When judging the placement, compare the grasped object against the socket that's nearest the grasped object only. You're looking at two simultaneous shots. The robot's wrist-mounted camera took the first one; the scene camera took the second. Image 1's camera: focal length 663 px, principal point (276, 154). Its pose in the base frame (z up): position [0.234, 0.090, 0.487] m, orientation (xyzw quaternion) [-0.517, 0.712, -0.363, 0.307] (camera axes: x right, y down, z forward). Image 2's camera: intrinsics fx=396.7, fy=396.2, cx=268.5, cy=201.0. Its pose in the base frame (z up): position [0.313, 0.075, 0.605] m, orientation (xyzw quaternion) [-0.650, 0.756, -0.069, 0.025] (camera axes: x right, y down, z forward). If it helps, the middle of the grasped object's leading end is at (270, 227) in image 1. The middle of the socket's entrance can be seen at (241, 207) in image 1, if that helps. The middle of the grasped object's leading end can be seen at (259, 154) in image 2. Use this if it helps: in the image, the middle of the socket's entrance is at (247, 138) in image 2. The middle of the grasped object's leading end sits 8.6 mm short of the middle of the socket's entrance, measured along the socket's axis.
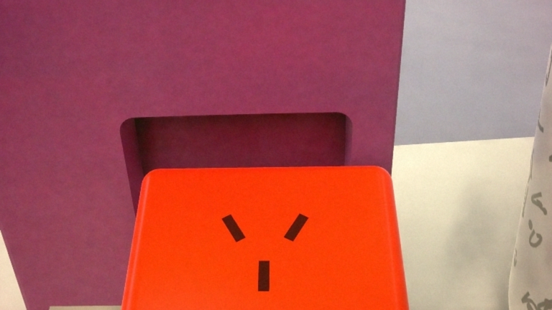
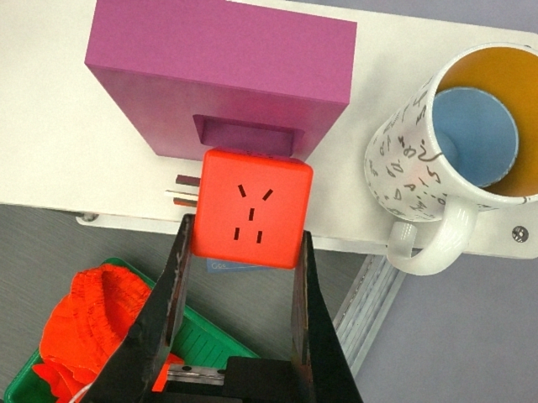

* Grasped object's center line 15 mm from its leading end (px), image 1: (270, 275)
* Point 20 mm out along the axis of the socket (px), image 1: (238, 253)
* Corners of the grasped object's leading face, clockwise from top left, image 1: (147, 164), (386, 161), (368, 276), (180, 278)
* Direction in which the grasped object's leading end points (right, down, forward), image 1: [0.01, -0.78, 0.63]
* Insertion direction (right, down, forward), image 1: [0.00, -0.55, 0.84]
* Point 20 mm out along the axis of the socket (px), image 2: (243, 170)
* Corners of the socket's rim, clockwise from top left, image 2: (191, 113), (307, 130), (291, 157), (201, 144)
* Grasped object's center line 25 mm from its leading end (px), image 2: (253, 194)
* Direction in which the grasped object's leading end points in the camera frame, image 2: [0.16, -0.97, -0.16]
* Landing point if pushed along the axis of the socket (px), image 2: (261, 140)
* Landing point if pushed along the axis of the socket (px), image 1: (270, 208)

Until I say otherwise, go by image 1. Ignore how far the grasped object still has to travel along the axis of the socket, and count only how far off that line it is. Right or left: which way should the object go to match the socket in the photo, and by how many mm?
Left, 8.3 mm

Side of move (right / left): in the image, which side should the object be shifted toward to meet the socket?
Left

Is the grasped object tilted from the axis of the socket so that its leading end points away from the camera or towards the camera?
Towards

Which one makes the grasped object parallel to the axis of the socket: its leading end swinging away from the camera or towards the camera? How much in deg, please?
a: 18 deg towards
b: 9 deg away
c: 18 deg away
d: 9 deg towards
c

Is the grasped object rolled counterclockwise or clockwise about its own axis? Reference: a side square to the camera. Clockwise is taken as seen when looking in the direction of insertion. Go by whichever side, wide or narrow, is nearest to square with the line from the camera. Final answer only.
Counterclockwise
